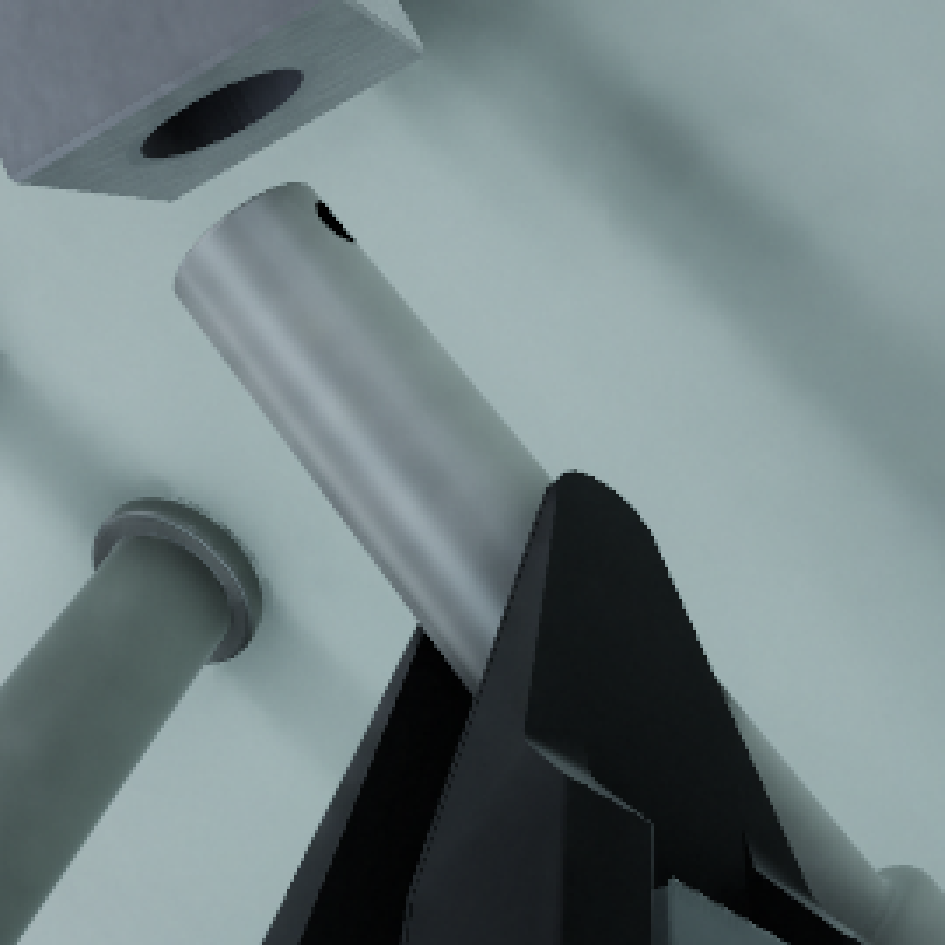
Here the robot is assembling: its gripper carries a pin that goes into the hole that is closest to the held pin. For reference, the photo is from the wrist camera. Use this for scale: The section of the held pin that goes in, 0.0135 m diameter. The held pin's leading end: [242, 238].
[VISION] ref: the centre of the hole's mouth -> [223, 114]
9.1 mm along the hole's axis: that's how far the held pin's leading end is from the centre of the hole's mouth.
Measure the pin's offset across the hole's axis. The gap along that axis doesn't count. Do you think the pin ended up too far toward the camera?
No
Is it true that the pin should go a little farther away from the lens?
No
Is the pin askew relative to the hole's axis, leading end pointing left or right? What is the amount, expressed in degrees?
Left, 11.6°
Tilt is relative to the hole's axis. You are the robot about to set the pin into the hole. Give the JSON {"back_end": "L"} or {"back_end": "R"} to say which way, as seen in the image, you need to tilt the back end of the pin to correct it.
{"back_end": "L"}
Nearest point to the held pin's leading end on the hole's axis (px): [273, 216]
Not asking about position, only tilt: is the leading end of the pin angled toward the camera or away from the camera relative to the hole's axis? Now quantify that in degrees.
Away, 9.7°
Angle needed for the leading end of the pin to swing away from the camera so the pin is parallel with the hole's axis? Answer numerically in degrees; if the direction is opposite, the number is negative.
-9.7
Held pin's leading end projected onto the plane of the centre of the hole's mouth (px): [193, 138]
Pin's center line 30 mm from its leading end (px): [491, 555]
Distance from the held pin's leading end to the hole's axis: 3.8 mm
